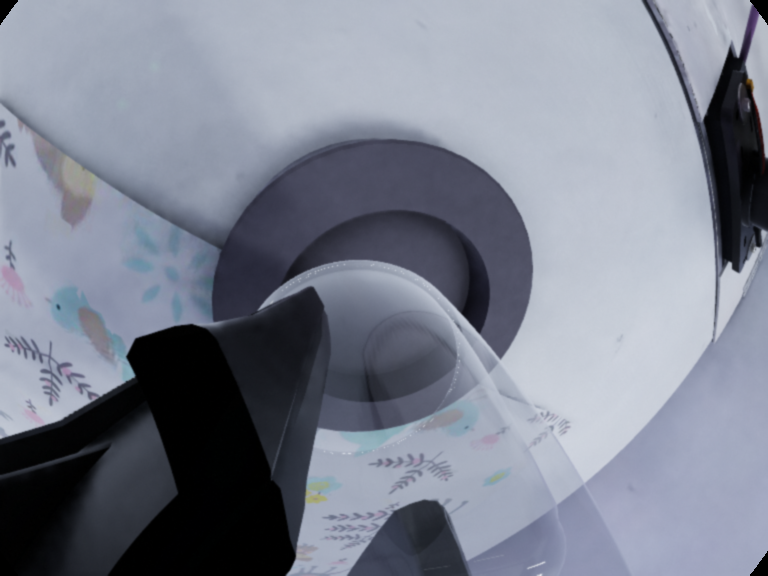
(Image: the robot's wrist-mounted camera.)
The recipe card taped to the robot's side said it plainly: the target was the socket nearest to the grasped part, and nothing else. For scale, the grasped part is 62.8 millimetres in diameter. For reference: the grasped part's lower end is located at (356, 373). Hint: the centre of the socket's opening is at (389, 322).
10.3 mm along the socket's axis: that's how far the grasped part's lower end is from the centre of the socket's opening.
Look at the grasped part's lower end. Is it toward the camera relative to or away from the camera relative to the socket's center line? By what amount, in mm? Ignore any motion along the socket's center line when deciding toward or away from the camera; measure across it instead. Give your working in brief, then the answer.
Leading end at (356, 373), socket at (389, 322)
Gap along the axis ≈ 10.3 mm
Pushed straight in, it lands at (350, 351)
Its miss has a component of 14.4 px away from the camera
Scale that way ≈ 2.71 px/mm
Offset = 14.4 / 2.71 = 5.3 mm
Answer: 5.3 mm away

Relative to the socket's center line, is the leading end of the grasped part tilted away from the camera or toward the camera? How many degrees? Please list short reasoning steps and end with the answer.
If it were straight, the grasped part would be seen about 43° from end-on
It's seen about 31° from end-on
Its tail end leans 43 - 31 = 12° toward the camera, so its leading end points away from the camera
Answer: 12° away

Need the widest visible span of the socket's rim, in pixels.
222

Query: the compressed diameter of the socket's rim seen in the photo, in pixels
184

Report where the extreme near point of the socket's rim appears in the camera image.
(358, 215)

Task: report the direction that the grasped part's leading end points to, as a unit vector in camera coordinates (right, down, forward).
[-0.21, -0.26, 0.94]

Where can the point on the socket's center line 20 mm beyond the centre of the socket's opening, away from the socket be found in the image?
(410, 366)

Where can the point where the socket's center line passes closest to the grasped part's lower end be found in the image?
(399, 343)
